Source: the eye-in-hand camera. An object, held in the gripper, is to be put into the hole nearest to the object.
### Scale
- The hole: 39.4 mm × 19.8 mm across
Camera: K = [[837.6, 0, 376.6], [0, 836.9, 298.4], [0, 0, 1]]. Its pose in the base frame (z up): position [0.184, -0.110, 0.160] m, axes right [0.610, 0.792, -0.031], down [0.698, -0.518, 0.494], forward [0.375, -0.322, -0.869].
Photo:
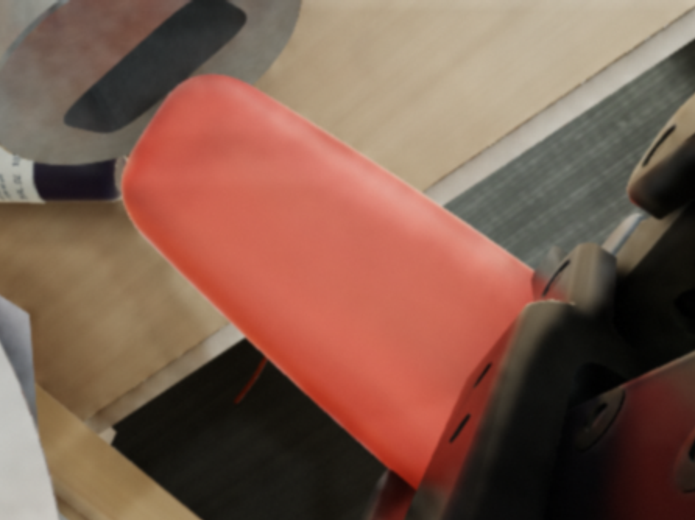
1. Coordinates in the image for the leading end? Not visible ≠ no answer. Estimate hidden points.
x=158, y=128
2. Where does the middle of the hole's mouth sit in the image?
x=155, y=69
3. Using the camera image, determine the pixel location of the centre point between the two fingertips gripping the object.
x=508, y=400
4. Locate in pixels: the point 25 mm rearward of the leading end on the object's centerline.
x=249, y=200
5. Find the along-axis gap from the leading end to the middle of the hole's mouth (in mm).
6.1
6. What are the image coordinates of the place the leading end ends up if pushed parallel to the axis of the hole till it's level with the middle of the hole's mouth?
x=144, y=103
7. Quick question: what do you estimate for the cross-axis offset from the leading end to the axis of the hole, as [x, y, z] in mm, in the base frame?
[-3.7, 9.0, 6.0]
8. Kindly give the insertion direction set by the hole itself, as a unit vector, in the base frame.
[-0.85, 0.00, -0.52]
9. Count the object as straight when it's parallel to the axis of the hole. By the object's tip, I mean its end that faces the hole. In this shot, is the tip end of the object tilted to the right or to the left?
It's tilted to the left.
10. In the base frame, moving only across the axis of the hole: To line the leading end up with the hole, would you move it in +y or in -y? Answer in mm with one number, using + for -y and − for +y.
-9.0
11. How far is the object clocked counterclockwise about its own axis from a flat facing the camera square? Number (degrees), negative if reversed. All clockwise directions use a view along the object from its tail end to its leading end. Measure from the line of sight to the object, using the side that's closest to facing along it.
9
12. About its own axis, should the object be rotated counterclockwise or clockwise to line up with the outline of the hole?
Counterclockwise
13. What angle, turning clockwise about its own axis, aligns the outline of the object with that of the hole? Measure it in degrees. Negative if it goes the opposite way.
-6
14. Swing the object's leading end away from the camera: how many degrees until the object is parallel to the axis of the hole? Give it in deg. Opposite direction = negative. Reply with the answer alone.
-9
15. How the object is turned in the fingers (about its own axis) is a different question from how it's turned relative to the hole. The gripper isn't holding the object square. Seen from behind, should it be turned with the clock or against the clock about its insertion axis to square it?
It should be turned against the clock.
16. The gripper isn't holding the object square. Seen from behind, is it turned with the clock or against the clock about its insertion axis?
It's turned with the clock.
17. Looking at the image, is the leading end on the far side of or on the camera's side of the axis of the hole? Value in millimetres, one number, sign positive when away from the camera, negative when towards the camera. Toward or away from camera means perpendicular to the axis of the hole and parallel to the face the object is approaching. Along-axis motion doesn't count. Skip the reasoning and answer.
10.2
